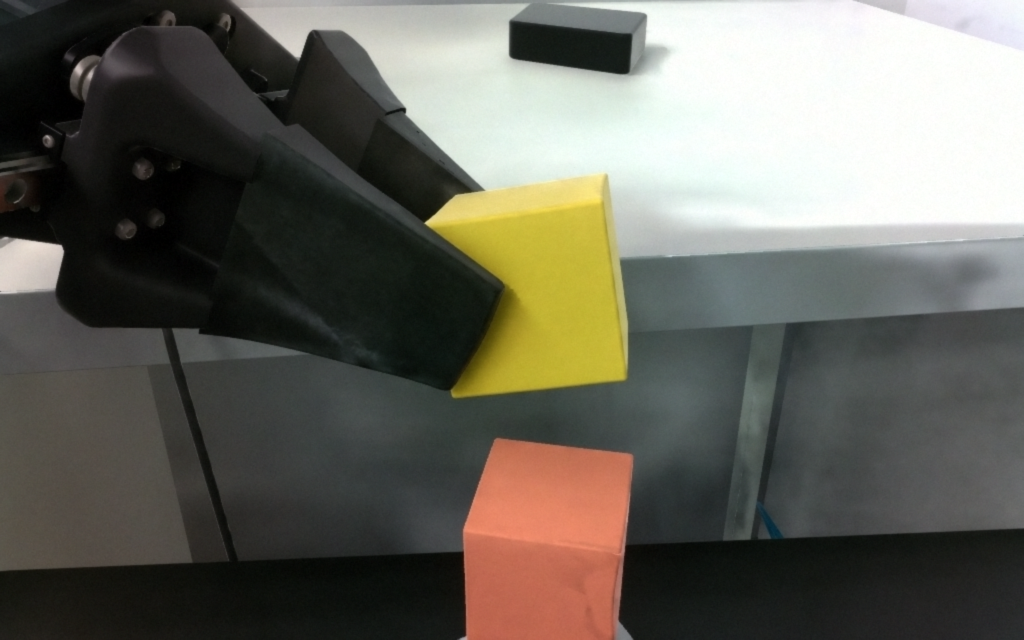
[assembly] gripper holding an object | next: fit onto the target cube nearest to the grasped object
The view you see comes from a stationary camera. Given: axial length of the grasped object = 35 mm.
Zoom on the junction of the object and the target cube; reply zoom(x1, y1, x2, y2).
zoom(250, 10, 880, 640)
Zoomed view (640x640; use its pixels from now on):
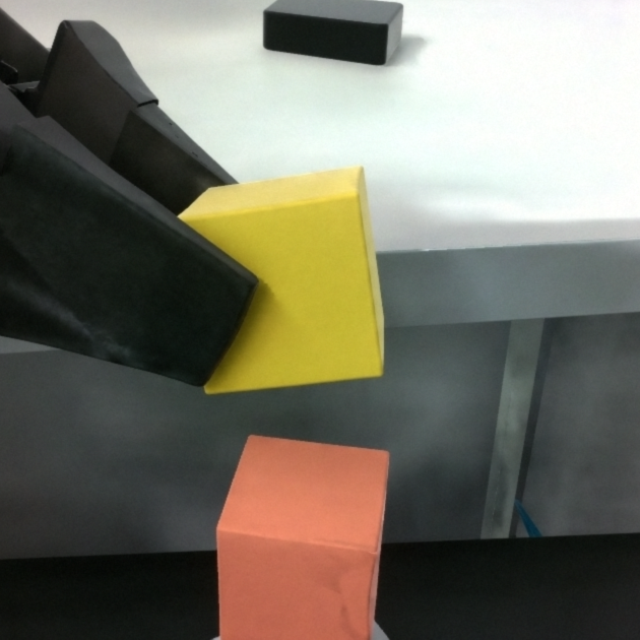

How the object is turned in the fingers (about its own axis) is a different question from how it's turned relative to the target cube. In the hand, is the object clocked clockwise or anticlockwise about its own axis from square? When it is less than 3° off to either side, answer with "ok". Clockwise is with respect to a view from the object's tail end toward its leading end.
anticlockwise

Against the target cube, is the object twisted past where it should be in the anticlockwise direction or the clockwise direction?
anticlockwise

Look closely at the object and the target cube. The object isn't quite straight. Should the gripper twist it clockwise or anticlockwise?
clockwise

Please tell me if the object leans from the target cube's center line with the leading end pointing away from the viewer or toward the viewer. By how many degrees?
toward, 12°

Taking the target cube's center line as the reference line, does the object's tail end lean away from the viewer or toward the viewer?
away

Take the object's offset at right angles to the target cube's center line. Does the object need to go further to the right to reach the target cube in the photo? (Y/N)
Y

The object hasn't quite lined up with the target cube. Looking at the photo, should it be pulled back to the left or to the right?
It should be pulled back to the right.

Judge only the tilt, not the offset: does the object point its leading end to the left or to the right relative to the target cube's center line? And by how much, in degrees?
right, 10°

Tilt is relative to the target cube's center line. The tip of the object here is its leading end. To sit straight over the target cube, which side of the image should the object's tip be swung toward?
Left

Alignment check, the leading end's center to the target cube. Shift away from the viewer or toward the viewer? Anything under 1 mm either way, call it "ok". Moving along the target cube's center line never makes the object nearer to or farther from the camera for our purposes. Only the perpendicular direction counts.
away

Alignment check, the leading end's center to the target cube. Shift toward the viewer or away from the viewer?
away

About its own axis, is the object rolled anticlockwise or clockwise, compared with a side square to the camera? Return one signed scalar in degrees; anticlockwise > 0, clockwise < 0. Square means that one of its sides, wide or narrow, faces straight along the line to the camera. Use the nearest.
-8
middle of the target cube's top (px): [308, 486]
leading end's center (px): [301, 356]
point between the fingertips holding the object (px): [262, 297]
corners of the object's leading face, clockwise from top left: [234, 338], [384, 321], [384, 378], [204, 396]
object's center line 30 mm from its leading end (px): [278, 213]
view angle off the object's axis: 71°
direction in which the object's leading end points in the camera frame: [0.16, 0.95, 0.28]

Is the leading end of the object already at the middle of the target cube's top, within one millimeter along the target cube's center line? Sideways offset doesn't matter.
no
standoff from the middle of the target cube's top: 35.7 mm
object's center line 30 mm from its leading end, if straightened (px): [305, 220]
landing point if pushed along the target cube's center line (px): [297, 491]
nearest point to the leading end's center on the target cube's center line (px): [312, 351]
